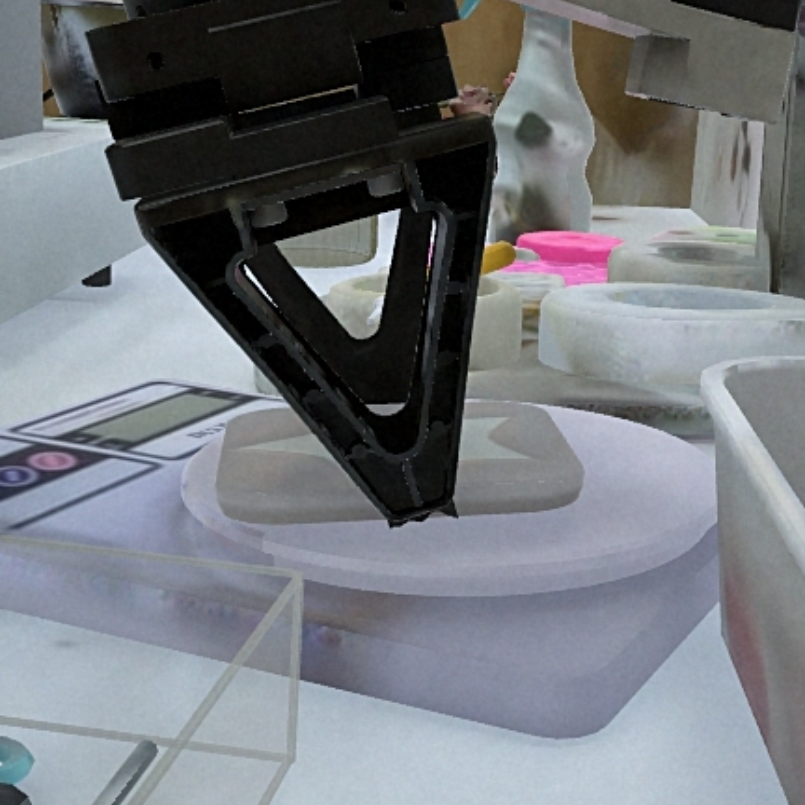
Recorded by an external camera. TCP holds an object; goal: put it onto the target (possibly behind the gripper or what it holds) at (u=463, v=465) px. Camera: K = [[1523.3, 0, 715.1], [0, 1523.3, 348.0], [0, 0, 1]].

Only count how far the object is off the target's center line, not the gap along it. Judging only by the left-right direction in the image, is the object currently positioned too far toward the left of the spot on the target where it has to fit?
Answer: Yes

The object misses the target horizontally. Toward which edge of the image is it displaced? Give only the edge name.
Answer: left

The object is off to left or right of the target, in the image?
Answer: Left

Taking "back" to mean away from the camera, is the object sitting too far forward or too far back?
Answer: too far forward

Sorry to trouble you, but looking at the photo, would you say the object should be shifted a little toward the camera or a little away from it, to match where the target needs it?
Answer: away

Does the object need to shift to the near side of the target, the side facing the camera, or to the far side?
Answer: far

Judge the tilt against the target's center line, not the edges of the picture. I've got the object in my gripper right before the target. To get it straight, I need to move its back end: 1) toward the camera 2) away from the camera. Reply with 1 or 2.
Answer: 1

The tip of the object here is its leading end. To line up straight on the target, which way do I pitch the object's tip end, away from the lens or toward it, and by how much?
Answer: Away from the lens, 2°

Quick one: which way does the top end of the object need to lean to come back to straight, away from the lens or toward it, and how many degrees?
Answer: Toward the lens, 2°

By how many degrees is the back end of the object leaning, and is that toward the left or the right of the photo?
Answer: 2°, toward the left.
